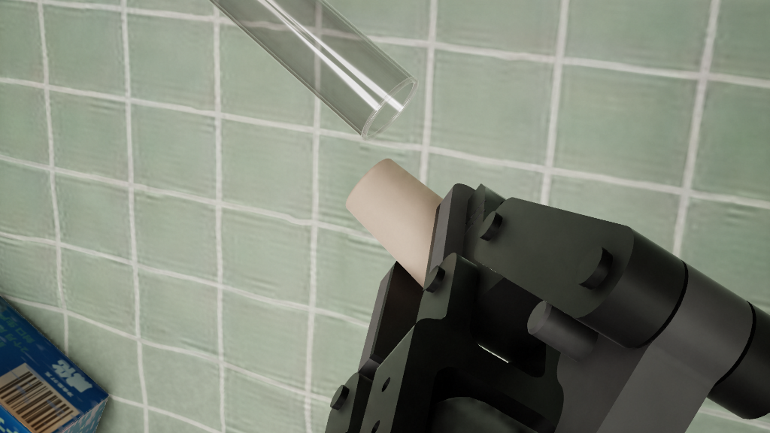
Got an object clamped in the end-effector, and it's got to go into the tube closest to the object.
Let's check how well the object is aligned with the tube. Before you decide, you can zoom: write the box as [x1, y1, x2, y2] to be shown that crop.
[180, 0, 490, 310]
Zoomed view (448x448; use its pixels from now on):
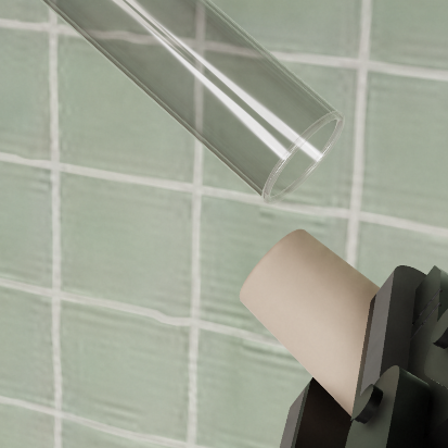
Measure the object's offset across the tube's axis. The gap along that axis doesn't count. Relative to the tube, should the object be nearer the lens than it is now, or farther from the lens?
Farther
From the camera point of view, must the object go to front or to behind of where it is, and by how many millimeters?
To behind, 8.6 mm
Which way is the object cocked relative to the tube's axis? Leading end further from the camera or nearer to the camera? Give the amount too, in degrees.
Further, 1°
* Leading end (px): (270, 263)
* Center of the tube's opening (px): (306, 160)
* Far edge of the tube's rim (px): (314, 170)
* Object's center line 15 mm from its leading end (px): (339, 325)
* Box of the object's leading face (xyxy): [237, 226, 303, 300]
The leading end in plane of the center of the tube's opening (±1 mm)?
No
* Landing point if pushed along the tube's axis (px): (230, 227)
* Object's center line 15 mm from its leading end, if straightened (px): (338, 325)
